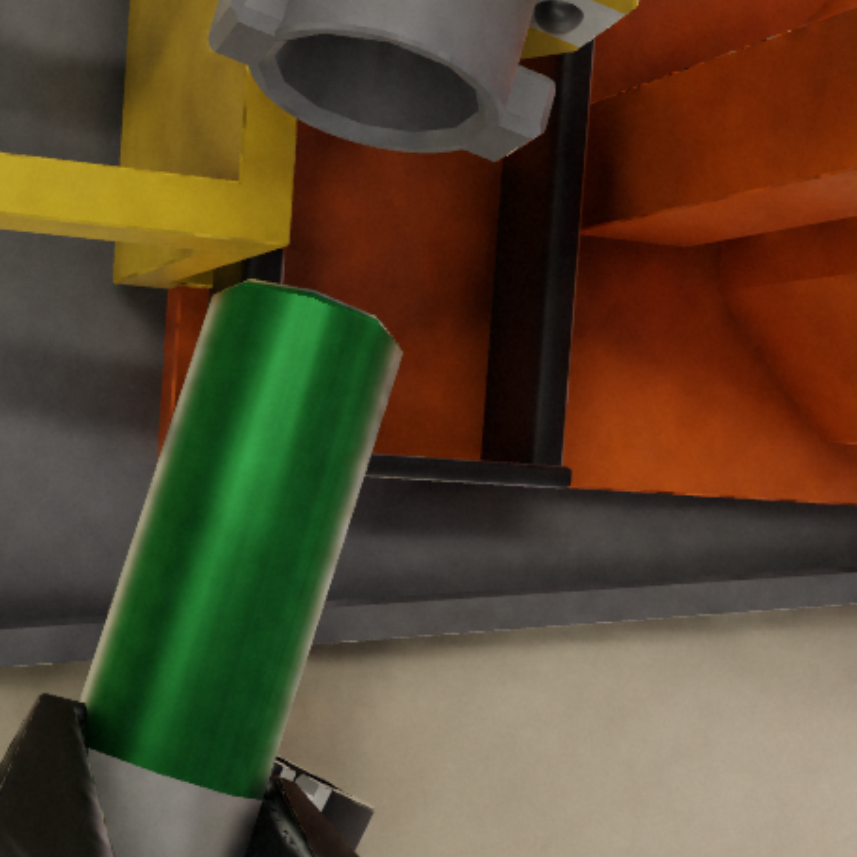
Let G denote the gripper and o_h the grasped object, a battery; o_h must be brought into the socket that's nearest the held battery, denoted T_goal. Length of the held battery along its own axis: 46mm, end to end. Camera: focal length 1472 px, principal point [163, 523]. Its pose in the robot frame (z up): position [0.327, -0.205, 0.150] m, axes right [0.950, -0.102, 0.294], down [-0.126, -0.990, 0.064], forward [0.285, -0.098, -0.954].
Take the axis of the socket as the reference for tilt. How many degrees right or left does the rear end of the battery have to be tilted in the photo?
2° right.
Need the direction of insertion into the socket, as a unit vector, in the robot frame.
[0.42, 0.90, -0.09]
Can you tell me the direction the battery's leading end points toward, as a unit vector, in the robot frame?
[0.44, 0.90, -0.05]
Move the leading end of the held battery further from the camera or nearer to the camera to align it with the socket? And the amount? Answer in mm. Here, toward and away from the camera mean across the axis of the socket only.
1.9 mm nearer
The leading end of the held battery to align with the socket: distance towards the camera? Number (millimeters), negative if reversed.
1.9
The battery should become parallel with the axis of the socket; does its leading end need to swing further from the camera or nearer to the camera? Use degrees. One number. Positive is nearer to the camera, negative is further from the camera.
-1
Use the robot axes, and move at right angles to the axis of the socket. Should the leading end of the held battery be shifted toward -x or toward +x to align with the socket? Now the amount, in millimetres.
0.6 mm -x
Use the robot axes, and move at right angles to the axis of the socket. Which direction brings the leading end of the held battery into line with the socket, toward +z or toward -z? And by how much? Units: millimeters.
1.7 mm +z
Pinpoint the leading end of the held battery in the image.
[310, 313]
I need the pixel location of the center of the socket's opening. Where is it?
[372, 94]
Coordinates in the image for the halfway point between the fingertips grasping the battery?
[154, 761]
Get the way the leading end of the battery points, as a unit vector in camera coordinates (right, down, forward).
[0.31, -0.95, 0.09]
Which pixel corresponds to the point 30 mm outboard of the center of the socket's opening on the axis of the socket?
[265, 468]
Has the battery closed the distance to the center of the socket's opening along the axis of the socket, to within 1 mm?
No
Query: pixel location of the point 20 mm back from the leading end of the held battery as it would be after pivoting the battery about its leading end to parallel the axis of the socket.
[238, 564]
